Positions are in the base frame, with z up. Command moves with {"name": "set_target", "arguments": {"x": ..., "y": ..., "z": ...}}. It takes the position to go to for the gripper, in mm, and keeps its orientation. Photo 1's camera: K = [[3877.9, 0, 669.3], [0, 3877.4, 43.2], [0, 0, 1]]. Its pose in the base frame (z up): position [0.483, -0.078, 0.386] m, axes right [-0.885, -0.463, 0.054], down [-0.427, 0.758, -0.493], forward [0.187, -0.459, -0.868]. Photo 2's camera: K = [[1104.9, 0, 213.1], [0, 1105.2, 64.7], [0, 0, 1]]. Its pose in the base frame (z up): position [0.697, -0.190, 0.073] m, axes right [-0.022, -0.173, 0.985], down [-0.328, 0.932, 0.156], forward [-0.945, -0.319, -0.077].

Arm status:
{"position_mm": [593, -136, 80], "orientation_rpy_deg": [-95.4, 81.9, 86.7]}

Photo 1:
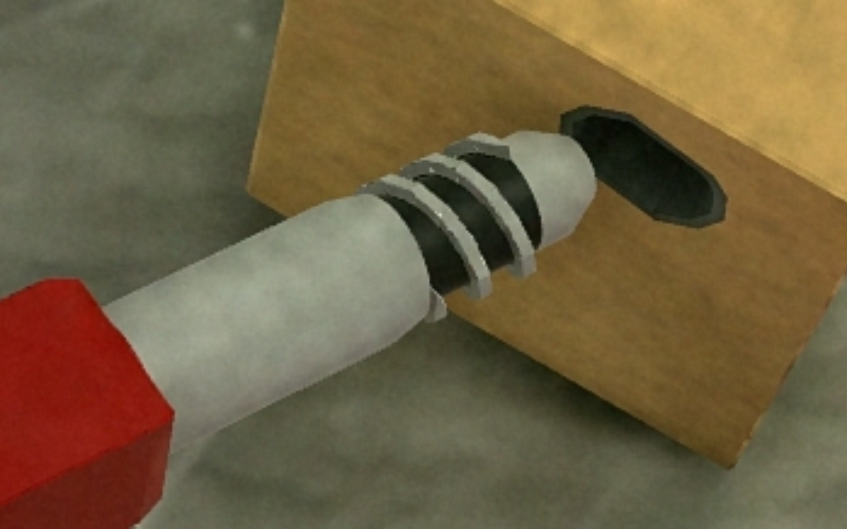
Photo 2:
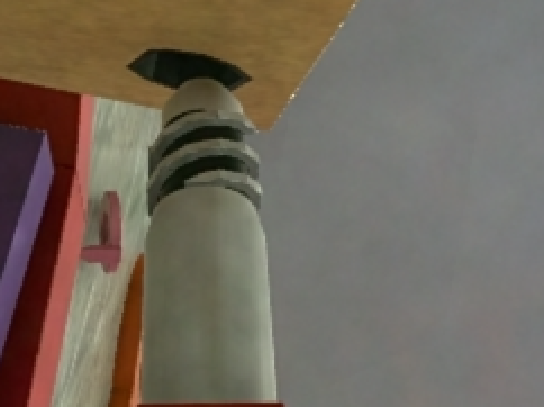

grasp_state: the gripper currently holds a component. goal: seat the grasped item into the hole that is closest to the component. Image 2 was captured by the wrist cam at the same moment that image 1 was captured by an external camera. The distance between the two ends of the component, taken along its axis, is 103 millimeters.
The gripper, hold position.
{"name": "set_target", "arguments": {"x": 593, "y": -136, "z": 80}}

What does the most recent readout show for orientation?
[-95.4, 81.9, 86.7]

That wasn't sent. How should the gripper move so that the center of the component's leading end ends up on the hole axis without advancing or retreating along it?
{"name": "set_target", "arguments": {"x": 588, "y": -136, "z": 77}}
